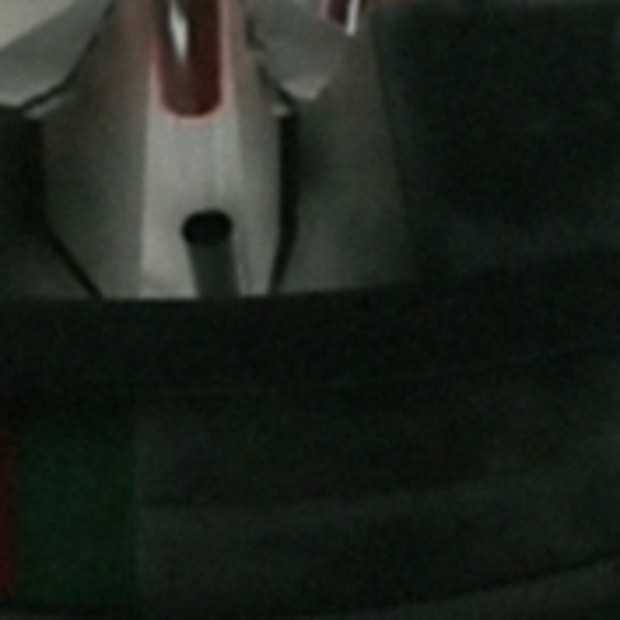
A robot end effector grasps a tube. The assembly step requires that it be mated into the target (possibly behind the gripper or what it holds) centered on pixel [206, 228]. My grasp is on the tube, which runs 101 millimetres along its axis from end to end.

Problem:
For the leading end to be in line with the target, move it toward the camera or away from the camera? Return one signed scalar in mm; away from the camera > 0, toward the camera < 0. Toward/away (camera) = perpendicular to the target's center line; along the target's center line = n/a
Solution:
2
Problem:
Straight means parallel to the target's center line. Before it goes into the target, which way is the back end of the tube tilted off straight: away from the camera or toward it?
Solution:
The back end is tilted 8° toward the camera.
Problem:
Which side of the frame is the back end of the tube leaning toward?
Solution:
Right
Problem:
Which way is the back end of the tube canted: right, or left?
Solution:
It's canted right.
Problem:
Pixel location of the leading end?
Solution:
(199, 195)
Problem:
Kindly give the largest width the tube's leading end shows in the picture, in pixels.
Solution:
44 px
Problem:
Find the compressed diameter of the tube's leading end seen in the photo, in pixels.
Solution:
35 px
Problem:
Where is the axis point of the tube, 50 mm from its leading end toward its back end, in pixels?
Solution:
(188, 47)
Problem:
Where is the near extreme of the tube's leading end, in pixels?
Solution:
(202, 213)
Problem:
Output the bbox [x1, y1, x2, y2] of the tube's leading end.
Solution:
[178, 177, 221, 213]
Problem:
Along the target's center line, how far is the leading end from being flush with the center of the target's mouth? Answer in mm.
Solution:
16 mm
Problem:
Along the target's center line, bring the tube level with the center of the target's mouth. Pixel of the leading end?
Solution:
(207, 235)
